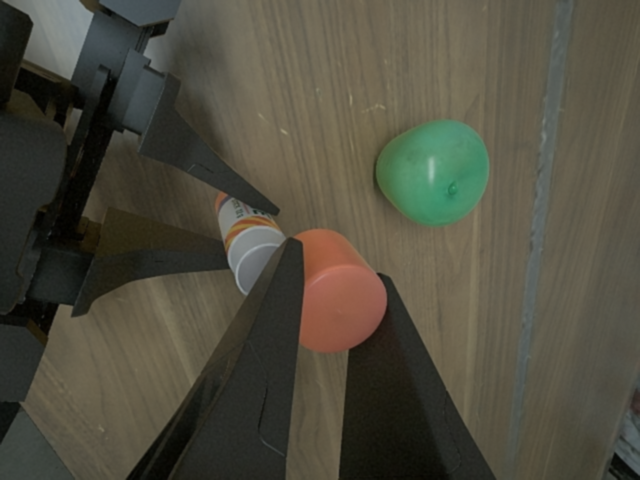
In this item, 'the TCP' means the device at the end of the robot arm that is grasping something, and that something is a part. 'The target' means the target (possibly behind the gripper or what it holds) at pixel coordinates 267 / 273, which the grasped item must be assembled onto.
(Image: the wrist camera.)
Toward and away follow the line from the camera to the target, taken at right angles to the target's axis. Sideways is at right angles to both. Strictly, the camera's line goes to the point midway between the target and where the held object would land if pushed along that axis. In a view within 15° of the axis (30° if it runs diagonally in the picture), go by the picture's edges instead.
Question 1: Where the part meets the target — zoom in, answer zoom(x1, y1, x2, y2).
zoom(160, 160, 400, 400)
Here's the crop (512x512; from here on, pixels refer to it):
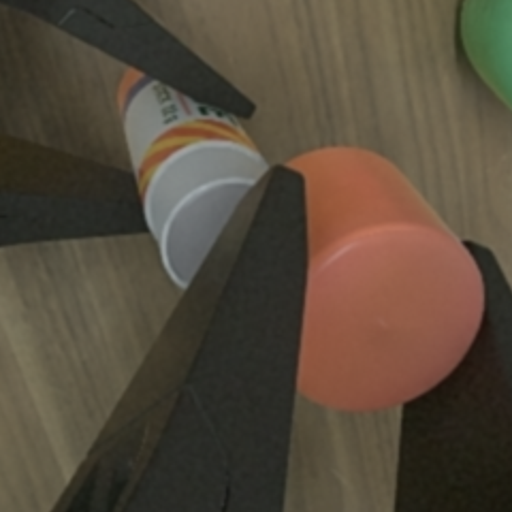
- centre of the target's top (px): (230, 241)
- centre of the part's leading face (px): (331, 231)
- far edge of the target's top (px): (260, 290)
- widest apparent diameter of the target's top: 138 px
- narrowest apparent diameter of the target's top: 118 px
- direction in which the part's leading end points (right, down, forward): [-0.28, -0.39, 0.88]
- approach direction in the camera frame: [-0.33, -0.36, 0.87]
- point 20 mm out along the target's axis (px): (255, 298)
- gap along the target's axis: 25 mm
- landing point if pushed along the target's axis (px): (286, 169)

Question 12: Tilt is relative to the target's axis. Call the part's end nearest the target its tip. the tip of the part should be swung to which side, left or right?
left

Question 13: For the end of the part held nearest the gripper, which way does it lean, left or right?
left

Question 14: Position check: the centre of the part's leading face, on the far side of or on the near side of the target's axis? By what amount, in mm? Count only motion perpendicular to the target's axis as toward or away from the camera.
7 mm to the near side

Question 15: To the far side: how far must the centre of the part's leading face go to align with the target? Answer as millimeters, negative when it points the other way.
7
